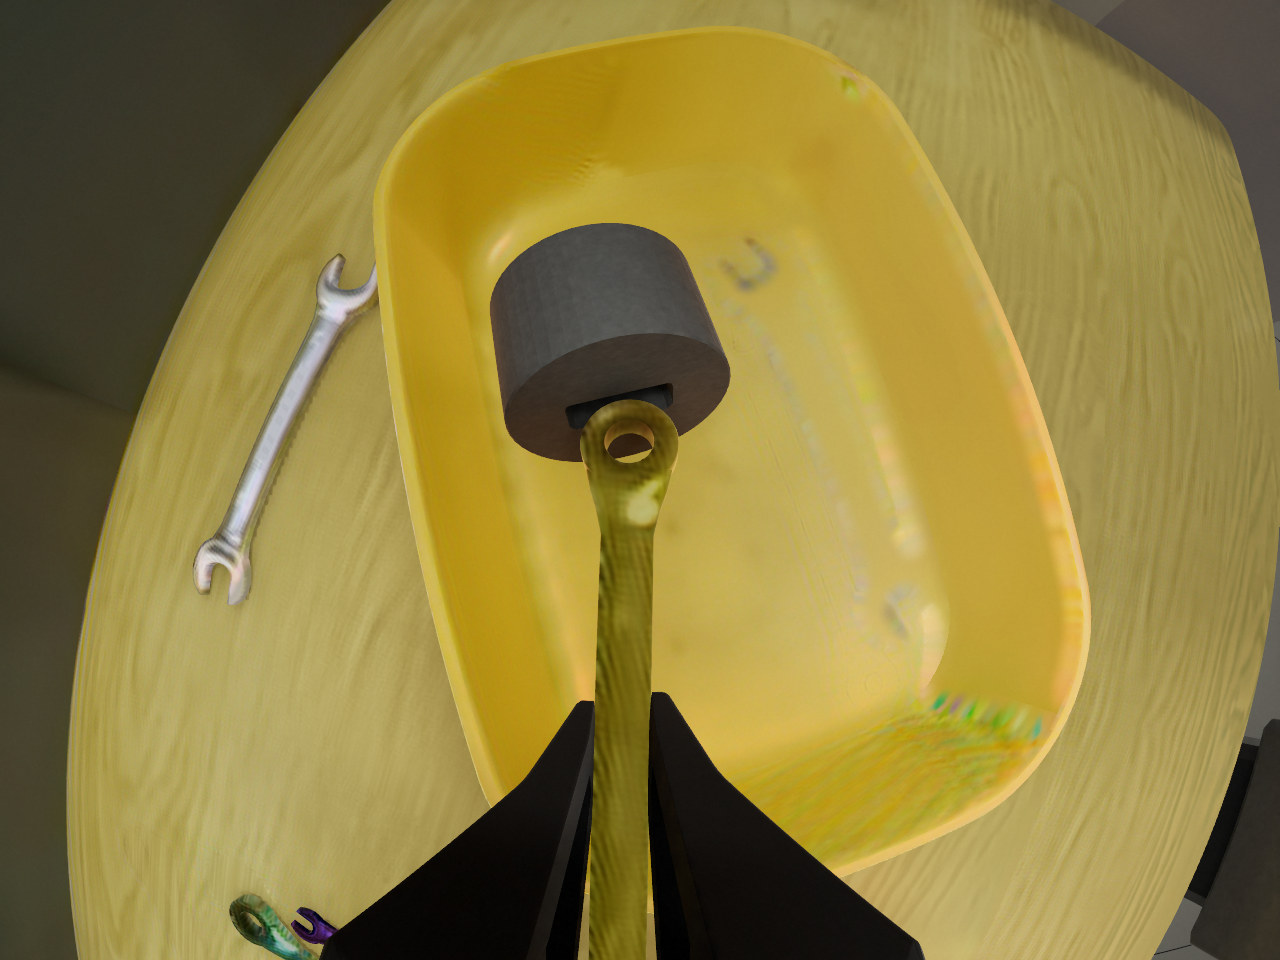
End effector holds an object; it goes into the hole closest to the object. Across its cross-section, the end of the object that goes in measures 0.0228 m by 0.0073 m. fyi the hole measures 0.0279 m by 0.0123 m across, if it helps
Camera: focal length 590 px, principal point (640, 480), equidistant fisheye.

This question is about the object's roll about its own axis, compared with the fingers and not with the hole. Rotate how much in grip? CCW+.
-3°
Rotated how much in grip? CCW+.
+3°
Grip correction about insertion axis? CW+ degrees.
+3°
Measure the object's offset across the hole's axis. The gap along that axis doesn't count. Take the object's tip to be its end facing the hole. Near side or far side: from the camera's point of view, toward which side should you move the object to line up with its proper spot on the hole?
Far side
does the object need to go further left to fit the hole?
yes
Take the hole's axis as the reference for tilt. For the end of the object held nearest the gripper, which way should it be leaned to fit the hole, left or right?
right
